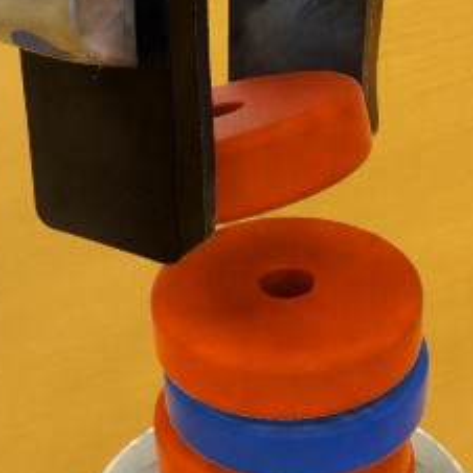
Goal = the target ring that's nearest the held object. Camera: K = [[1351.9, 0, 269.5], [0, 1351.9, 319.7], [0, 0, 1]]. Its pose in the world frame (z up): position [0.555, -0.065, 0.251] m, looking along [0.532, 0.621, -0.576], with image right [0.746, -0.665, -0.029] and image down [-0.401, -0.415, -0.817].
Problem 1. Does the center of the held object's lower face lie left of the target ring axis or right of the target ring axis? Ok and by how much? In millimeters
left, 6 mm
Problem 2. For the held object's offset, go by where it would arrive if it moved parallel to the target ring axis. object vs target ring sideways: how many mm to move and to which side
6 mm, right
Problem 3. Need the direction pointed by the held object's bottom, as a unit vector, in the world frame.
[0.00, -0.32, -0.95]
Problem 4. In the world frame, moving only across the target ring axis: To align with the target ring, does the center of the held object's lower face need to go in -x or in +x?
+x
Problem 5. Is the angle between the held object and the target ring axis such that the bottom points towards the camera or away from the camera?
towards
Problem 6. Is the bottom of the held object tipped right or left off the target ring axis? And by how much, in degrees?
right, 12°
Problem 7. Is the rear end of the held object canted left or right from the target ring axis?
left
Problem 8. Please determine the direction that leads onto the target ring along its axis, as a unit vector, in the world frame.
[0.00, 0.00, -1.00]
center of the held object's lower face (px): [234, 184]
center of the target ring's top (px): [285, 281]
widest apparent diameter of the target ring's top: 271 px
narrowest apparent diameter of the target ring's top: 148 px
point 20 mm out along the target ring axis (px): [282, 151]
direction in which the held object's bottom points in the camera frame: [0.23, 0.91, 0.35]
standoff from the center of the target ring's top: 15 mm
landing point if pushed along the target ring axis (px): [239, 283]
